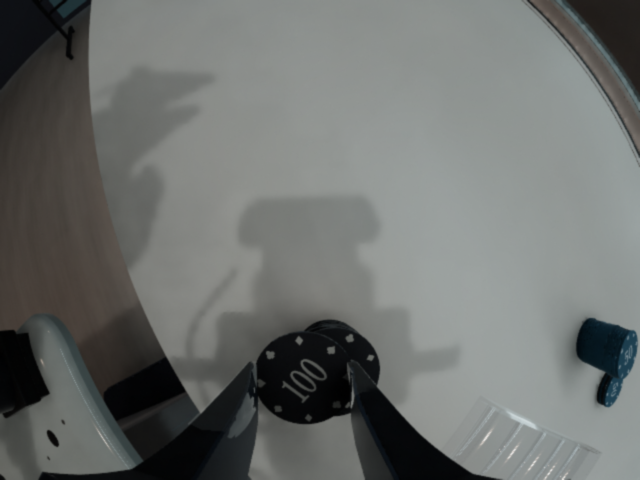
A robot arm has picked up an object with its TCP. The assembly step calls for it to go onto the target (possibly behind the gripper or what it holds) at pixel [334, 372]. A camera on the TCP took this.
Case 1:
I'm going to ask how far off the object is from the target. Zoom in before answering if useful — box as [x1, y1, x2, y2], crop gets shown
[170, 240, 400, 470]
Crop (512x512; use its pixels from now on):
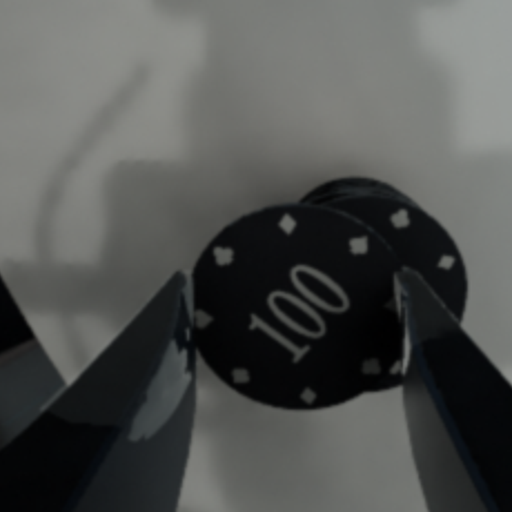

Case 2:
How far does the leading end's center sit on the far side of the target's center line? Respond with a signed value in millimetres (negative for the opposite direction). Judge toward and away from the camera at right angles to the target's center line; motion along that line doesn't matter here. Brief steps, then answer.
Leading end at (298, 308), target at (365, 295)
Gap along the axis ≈ 7.3 mm
Pushed straight on, it lands at (300, 295)
Its miss has a component of 4.0 px to the near side
Scale that way ≈ 4.94 px/mm
Offset = 4.0 / 4.94 = 0.8 mm
Final answer: -0.8

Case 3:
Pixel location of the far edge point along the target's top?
(370, 385)

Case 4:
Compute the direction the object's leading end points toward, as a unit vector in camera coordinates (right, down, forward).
[-0.01, 0.15, 0.99]

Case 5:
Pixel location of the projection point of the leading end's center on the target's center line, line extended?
(368, 309)
